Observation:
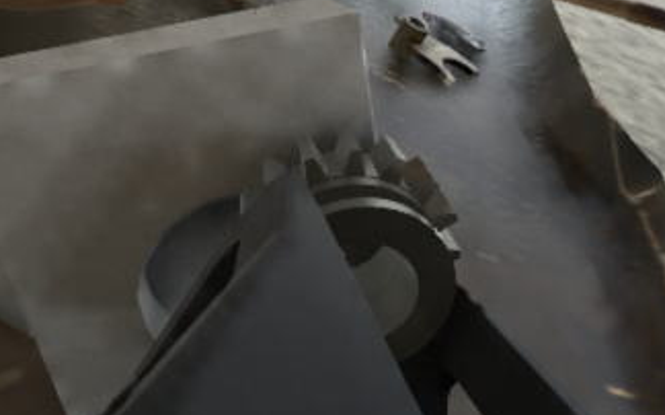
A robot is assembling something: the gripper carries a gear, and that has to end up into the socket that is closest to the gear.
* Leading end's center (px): (340, 228)
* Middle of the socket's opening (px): (246, 289)
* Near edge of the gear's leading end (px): (311, 133)
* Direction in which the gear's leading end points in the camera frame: [-0.12, -0.39, 0.91]
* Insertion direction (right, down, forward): [-0.20, -0.36, 0.91]
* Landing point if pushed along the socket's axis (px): (337, 223)
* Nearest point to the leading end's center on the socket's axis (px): (247, 295)
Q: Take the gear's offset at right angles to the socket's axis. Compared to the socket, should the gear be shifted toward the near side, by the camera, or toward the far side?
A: Toward the far side, 6.9 mm.
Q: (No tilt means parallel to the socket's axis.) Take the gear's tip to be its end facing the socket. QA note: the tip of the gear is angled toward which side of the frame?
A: Right
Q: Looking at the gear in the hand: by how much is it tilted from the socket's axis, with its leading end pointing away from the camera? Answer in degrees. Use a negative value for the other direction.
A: 0
